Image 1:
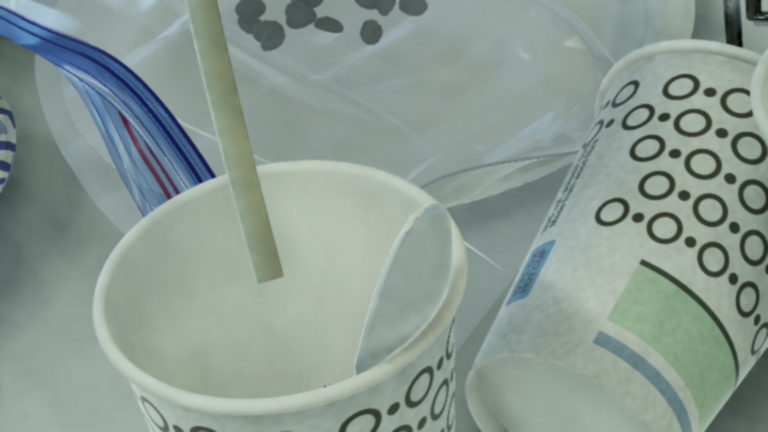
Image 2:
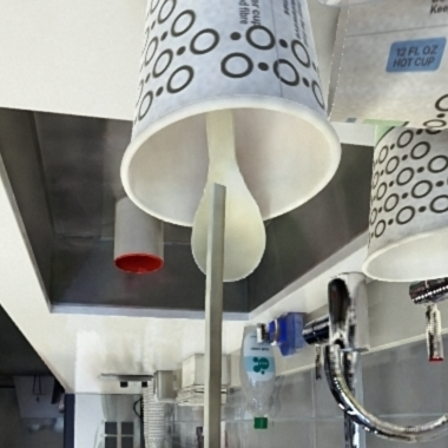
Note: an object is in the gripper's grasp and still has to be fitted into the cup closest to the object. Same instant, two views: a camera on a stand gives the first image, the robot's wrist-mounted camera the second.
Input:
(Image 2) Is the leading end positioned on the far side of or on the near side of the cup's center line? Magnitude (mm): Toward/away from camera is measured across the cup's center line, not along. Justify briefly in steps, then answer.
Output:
Image 2: leading end at [217, 186], cup at [225, 179]
Image 1: leading end at [268, 276], cup at [277, 275]
Let g be the gap along the axis, d the offset away from image 2's camera, and s the offset to the right in image 2
s ≈ -3.4 mm
In image 2 it looks 2.1 mm out along the axis: 0.86 g + 0.51 d + 0.01 s = 2.1
In image 1 it looks 0.1 mm out along the axis: 0.77 g - 0.44 d + 0.46 s = 0.1
Solving: g = 2.3 mm, d = 0.3 mm
So: 0.3 mm to the far side
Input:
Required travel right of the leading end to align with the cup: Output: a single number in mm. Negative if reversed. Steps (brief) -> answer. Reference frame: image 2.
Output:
Leading end at [217, 186], cup at [225, 179]
Gap along the axis ≈ 2.3 mm
Pushed straight in, it lands at [217, 181]
Its miss has a component of 8.0 px left
Scale that way ≈ 2.39 px/mm
Offset = 8.0 / 2.39 = 3.3 mm
So: 3.3
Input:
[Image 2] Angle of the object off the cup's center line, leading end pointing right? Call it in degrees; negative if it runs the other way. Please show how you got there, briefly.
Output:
Leading end at [217, 186]
50 mm back along its center line: [217, 301]
If it were straight, that would be at [219, 300]
The difference has a component of 2.3 px left
At about 2.45 px/mm, that's 2.3 / 2.45 = 0.9 mm
Its back end leans asin(0.9 / 50) = 1° that way, so its leading end points right
So: 1
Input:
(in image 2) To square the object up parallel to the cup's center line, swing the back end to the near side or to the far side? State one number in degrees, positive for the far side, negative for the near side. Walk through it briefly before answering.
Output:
Leading end at [217, 186]
50 mm back along its center line: [217, 301]
If it were straight, that would be at [219, 300]
The difference has a component of 0.3 px to the far side
At about 0.69 px/mm, that's 0.3 / 0.69 = 0.4 mm
Its back end leans asin(0.4 / 50) = 0° that way
So: 0
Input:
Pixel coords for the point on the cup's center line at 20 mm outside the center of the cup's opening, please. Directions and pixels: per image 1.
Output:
[264, 208]
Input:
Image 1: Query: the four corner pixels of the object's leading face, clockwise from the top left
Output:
[253, 275], [280, 267], [284, 276], [257, 284]
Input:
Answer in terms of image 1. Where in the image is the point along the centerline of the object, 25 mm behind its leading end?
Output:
[251, 193]
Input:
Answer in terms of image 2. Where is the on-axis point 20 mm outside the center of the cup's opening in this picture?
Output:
[226, 224]
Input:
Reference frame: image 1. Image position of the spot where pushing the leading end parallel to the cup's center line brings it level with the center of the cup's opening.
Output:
[270, 283]
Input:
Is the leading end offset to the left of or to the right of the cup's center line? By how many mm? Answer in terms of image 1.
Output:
2.1 mm left
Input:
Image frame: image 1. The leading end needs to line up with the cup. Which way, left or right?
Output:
Right
